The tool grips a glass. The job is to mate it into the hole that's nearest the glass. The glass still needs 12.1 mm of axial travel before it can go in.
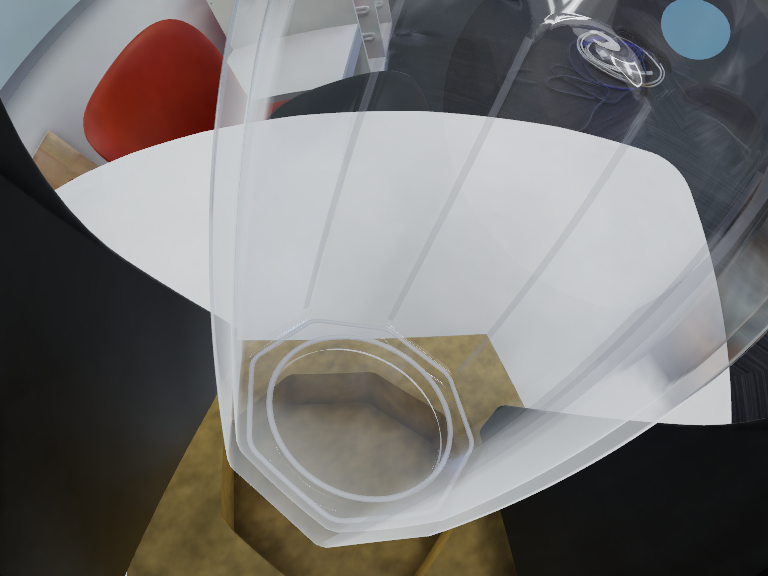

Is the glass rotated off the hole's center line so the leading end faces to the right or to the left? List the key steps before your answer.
Leading end at (356, 423)
50 mm back along its center line: (441, 283)
If it were straight, that would be at (387, 268)
The difference has a component of 56.4 px to the right
At about 5.75 px/mm, that's 56.4 / 5.75 = 9.8 mm
Its tail end leans asin(9.8 / 50) = 11° that way, so its leading end points to the left
=> Left
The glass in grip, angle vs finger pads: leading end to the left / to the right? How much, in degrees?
0 deg
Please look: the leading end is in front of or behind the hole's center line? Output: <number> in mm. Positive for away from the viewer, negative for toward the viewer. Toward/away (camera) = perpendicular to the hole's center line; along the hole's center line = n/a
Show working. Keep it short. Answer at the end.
Leading end at (356, 423), hole at (345, 467)
Gap along the axis ≈ 12.1 mm
Pushed straight in, it lands at (351, 444)
Its miss has a component of 24.2 px away from the viewer
Scale that way ≈ 3.02 px/mm
Offset = 24.2 / 3.02 = 8.0 mm
=> 8.0
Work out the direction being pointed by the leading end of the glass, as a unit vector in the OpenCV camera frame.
[-0.35, 0.73, 0.58]
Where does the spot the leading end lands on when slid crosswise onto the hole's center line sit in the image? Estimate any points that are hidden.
(349, 448)
